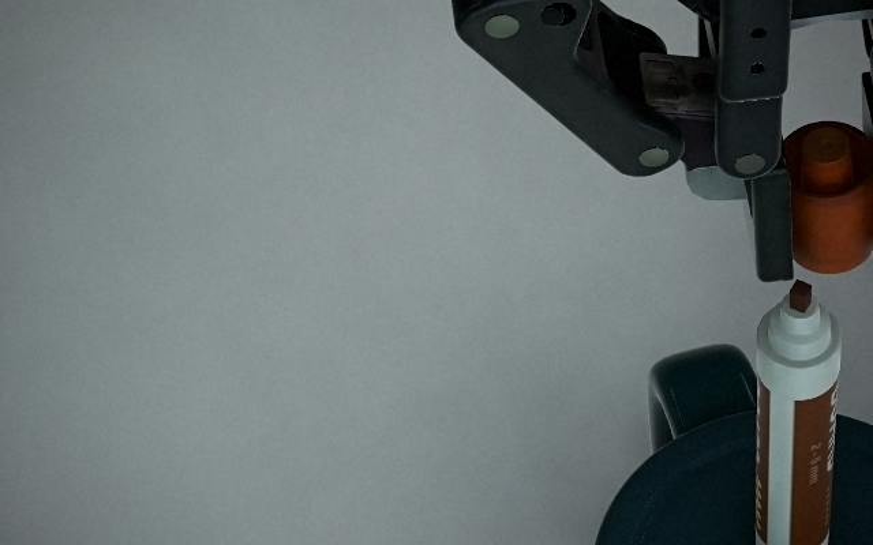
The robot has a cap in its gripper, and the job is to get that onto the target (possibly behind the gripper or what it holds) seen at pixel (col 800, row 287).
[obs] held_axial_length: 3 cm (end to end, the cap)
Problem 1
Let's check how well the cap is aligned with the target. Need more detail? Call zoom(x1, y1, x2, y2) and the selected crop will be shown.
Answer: zoom(673, 140, 873, 340)
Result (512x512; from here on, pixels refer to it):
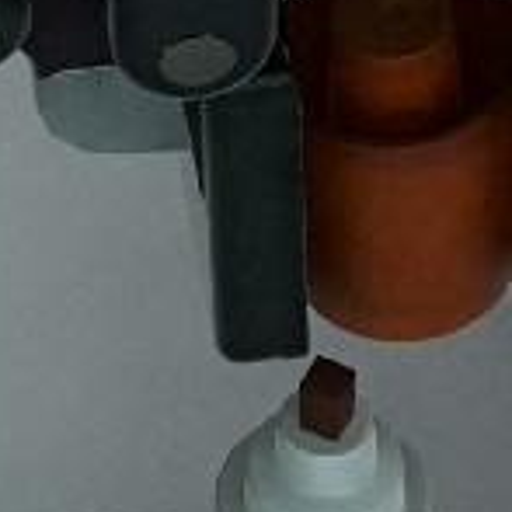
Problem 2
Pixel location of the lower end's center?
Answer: [403, 251]
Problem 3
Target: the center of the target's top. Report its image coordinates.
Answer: [327, 376]
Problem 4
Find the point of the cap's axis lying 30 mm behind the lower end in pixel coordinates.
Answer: [391, 12]
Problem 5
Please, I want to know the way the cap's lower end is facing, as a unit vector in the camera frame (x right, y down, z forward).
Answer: [0.14, 0.59, 0.79]
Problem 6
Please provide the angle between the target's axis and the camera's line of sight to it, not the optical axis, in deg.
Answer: 35 deg
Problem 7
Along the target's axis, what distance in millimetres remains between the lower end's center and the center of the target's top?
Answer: 15.9 mm
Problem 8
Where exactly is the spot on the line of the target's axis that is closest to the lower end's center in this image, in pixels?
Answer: [331, 259]
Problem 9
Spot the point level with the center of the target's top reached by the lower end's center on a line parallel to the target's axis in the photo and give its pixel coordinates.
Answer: [397, 368]
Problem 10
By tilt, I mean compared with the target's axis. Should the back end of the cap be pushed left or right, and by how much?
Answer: Right, 3°
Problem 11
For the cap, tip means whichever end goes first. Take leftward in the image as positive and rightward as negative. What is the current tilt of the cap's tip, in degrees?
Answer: -3°
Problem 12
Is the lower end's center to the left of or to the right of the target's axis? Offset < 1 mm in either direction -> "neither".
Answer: right
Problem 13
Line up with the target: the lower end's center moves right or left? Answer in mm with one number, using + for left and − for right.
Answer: 5.5
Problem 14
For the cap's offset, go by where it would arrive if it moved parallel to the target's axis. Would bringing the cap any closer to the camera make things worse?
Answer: No
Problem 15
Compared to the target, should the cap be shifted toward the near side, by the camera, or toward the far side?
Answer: Toward the near side, 1.0 mm.
